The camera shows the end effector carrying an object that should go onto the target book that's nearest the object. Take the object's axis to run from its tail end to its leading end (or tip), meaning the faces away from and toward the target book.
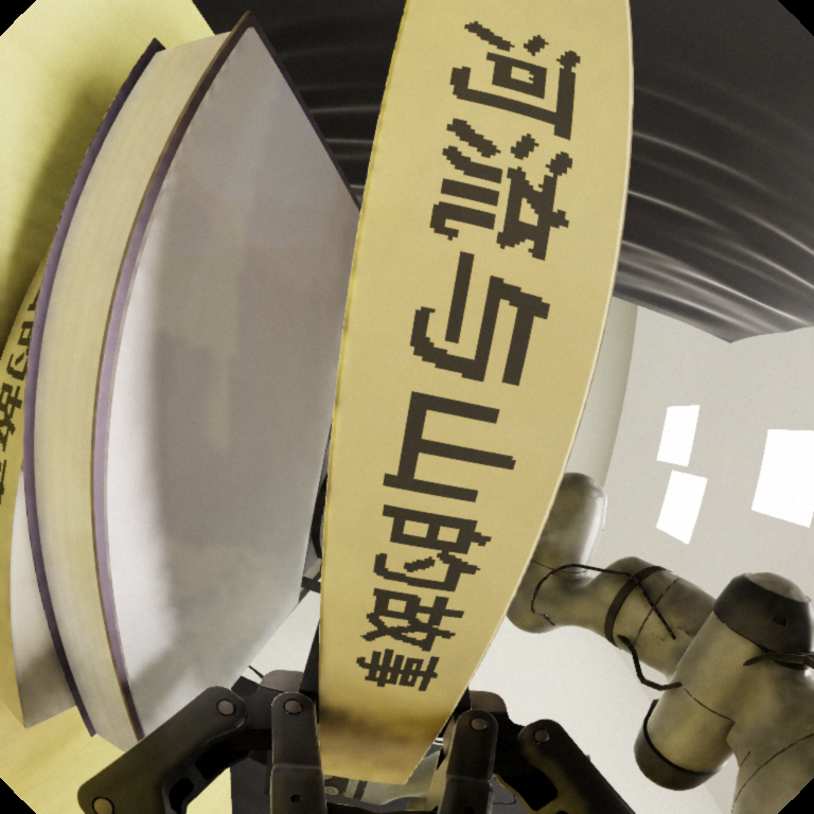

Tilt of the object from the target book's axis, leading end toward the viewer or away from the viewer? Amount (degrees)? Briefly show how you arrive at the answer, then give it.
If it were straight, the object would be seen about 80° from end-on
It's seen about 85° from end-on
Its tail end leans 85 - 80 = 5° away from the viewer, so its leading end points toward the viewer
Answer: toward, 5°
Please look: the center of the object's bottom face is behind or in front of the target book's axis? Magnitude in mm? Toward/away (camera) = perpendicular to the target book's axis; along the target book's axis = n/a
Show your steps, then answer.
Leading end at (377, 433), target book at (264, 459)
Gap along the axis ≈ 38.6 mm
Pushed straight on, it lands at (288, 409)
Its miss has a component of 8.9 px away from the viewer
Scale that way ≈ 1.02 px/mm
Offset = 8.9 / 1.02 = 8.7 mm
Answer: behind, 8.7 mm
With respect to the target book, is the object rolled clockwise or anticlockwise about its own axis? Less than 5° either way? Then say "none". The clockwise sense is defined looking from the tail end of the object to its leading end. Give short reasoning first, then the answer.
Across its leading end, its midline runs from (349, 642) to (433, 92)
Matched to the target book, that would run from (339, 683) to (432, 132)
So it's rolled about 14° anticlockwise
Answer: anticlockwise
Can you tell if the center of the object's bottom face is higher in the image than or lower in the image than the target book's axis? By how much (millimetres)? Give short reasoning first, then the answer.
Leading end at (377, 433), target book at (264, 459)
Gap along the axis ≈ 38.6 mm
Pushed straight on, it lands at (288, 409)
Its miss has a component of 55.1 px toward the top of the picture
Scale that way ≈ 2.5 px/mm
Offset = 55.1 / 2.5 = 22.0 mm
Answer: higher, 22.0 mm
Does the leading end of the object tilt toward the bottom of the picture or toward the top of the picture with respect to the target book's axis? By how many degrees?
down, 5°
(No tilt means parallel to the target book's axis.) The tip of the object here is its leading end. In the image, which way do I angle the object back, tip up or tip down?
Tip up
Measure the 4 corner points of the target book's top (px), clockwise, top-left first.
(251, 26), (377, 238), (299, 602), (160, 777)
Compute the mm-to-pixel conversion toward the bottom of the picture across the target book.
2.6
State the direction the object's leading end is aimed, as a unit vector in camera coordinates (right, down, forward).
[-0.98, -0.17, 0.01]
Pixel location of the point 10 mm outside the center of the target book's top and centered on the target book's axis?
(287, 467)
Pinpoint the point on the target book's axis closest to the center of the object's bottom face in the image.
(357, 488)
